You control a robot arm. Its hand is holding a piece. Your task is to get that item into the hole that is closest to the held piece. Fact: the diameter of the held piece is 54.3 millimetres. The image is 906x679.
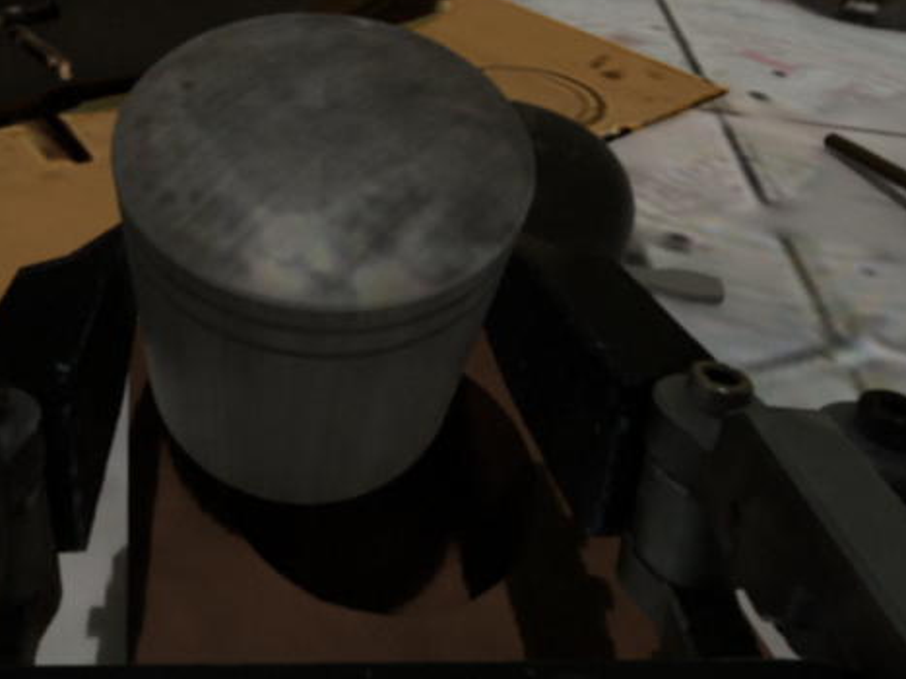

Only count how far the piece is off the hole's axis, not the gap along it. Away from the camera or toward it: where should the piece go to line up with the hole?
Toward it
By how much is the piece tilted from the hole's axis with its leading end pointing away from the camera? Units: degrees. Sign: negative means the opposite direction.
14
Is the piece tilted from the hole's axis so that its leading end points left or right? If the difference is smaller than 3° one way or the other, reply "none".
none
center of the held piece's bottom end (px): (300, 350)
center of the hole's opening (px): (374, 453)
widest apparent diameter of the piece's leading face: 303 px
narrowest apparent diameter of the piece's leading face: 268 px
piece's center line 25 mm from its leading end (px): (308, 266)
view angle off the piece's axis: 31°
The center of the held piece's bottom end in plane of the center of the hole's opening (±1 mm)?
no
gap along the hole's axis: 12.3 mm
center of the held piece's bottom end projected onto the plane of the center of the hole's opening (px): (296, 397)
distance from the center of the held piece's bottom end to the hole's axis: 17.9 mm
